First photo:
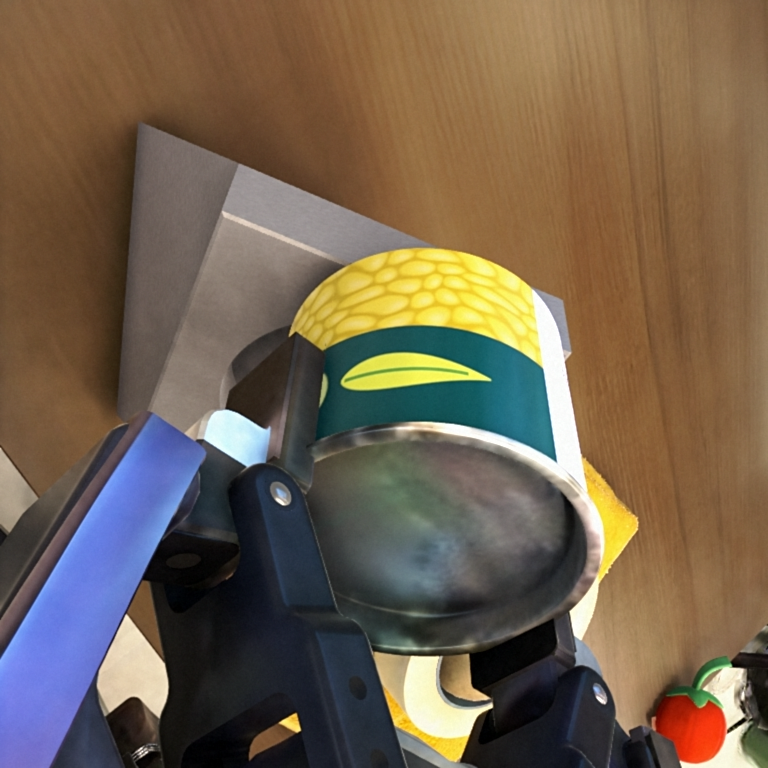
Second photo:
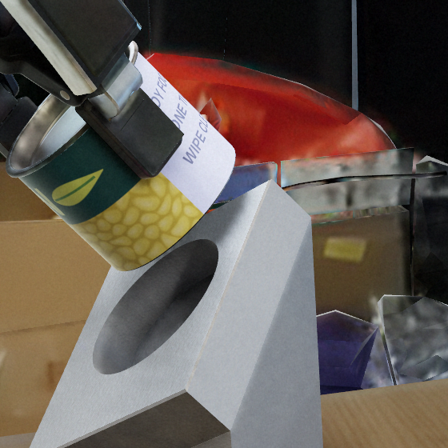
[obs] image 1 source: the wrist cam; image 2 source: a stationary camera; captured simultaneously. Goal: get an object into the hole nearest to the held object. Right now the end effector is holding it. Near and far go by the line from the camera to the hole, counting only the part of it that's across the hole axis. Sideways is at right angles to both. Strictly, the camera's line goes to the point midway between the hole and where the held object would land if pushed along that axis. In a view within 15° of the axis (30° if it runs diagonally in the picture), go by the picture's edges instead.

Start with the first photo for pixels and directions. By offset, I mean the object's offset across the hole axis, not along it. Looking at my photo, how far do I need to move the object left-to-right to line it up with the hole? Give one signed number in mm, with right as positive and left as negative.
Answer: -19.9 mm
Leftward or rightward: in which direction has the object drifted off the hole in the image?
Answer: Rightward
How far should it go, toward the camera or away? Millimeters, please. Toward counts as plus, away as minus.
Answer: -31.9 mm
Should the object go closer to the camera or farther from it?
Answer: Farther
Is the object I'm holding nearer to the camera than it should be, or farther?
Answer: It's nearer than it should be.
